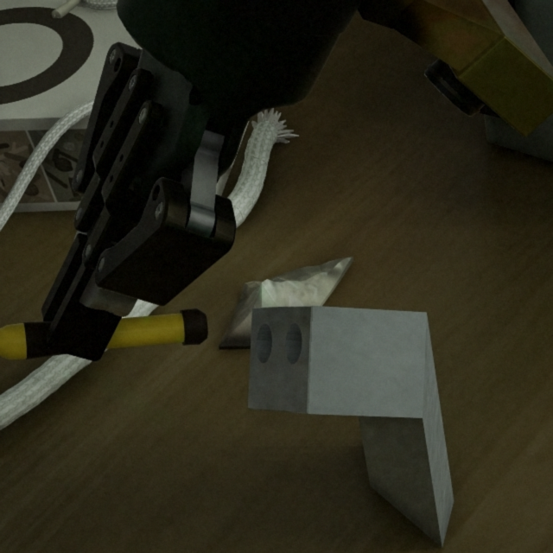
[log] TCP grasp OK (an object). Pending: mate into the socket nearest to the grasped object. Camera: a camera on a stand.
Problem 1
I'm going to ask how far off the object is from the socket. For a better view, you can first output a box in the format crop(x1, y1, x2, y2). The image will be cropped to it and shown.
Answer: crop(110, 210, 370, 470)
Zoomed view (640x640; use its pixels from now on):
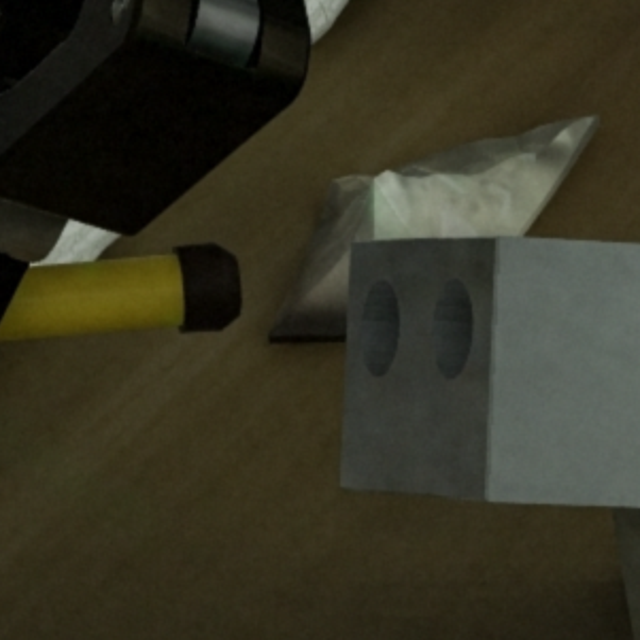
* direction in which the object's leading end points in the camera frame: [0.98, -0.08, 0.19]
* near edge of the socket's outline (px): [399, 329]
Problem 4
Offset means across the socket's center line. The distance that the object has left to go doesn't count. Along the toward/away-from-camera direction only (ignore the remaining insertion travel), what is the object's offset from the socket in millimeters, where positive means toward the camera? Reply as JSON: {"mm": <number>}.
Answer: {"mm": -4.2}
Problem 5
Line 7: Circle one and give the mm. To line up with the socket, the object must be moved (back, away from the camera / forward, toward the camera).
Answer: Forward, toward the camera, 4.2 mm
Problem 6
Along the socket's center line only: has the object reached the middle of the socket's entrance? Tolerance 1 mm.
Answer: no
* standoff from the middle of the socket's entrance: 22.8 mm
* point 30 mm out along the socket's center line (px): [200, 319]
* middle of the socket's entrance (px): [380, 328]
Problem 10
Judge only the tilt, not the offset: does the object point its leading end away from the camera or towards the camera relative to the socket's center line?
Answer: towards
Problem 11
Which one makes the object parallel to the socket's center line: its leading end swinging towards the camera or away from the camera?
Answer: away
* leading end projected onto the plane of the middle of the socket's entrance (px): [371, 292]
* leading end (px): [236, 285]
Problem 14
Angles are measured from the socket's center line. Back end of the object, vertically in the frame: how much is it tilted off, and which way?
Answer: 8°, down
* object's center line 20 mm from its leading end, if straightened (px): [114, 278]
